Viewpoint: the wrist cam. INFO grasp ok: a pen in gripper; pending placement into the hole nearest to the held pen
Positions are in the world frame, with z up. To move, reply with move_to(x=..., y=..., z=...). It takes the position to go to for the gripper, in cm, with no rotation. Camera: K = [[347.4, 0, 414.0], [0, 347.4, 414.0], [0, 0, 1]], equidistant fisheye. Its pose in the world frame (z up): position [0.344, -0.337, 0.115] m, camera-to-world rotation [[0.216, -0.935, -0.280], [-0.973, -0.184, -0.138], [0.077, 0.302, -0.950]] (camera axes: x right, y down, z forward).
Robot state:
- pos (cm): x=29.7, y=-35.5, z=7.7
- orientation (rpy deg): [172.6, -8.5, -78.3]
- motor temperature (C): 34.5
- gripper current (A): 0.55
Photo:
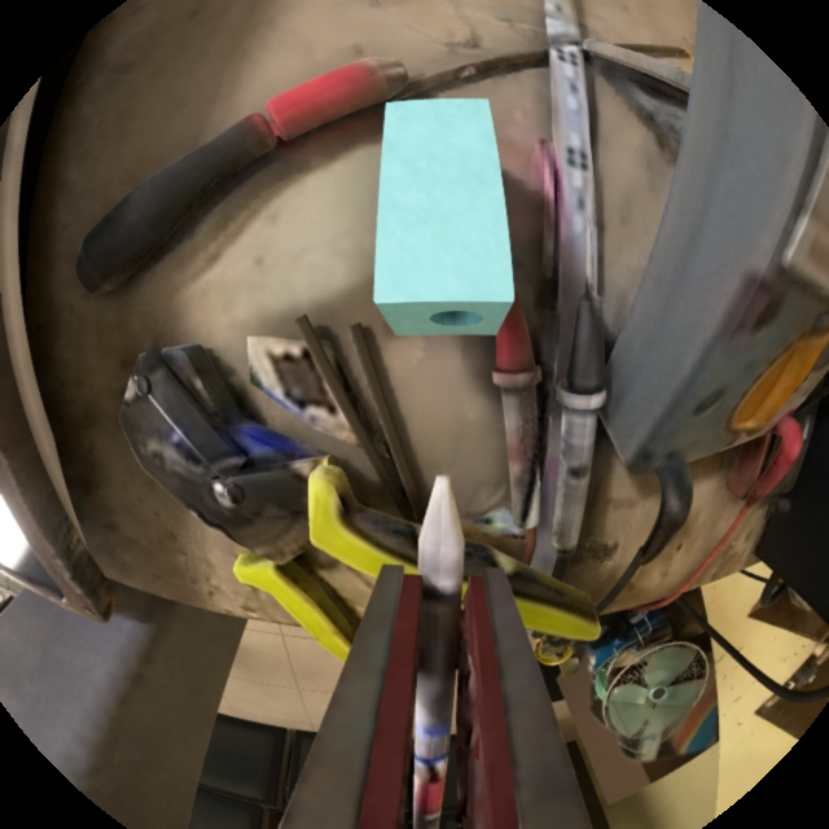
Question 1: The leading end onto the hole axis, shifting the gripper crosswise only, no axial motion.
move_to(x=29.5, y=-35.9, z=7.1)

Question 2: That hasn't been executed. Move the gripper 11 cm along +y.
move_to(x=29.7, y=-24.5, z=7.7)
